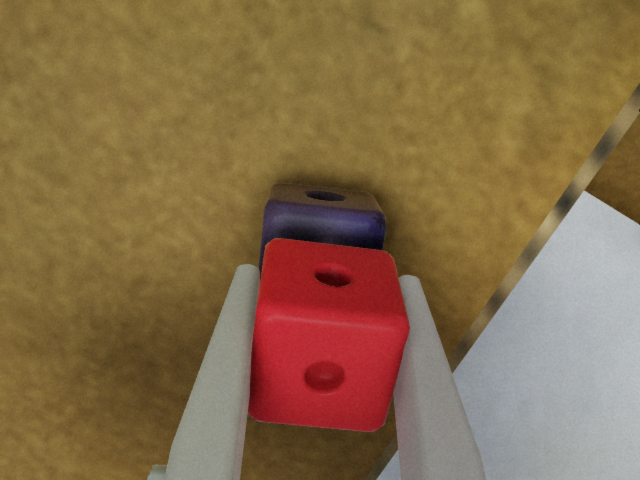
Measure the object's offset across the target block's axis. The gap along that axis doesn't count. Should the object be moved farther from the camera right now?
No

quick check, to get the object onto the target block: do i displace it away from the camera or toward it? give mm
toward the camera, 5.0 mm

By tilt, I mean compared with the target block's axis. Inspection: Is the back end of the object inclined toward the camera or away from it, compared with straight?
The back end is inclined 12° away from the camera.

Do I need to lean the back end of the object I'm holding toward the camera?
Yes.
